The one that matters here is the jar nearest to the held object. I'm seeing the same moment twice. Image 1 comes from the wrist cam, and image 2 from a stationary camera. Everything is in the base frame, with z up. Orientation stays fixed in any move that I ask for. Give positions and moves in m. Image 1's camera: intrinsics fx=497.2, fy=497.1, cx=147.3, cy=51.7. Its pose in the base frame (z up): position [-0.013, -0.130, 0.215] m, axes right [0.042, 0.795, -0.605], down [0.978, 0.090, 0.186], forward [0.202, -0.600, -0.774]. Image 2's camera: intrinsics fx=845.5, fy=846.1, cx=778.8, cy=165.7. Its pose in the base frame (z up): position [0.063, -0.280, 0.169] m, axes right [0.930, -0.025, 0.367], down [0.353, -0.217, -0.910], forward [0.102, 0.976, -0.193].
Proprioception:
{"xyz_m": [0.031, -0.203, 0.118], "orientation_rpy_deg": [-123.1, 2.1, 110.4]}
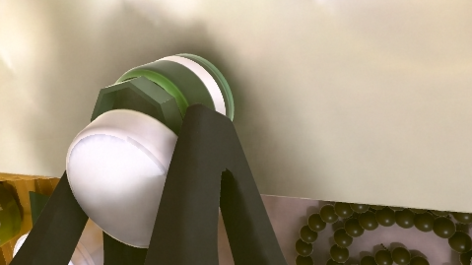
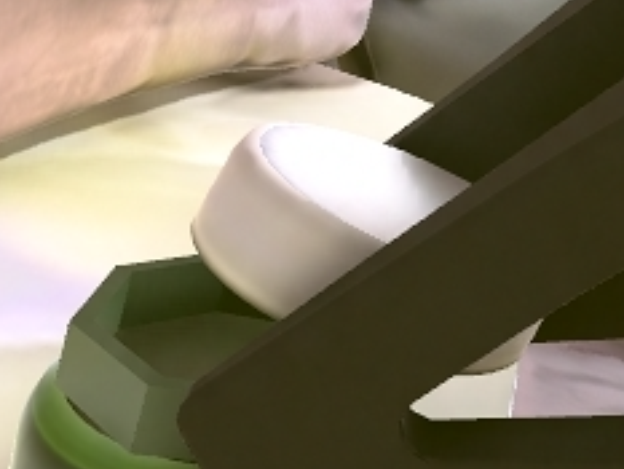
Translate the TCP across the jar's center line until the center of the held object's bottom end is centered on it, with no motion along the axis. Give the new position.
[0.024, -0.209, 0.118]

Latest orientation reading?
[-123.1, 2.1, 110.4]
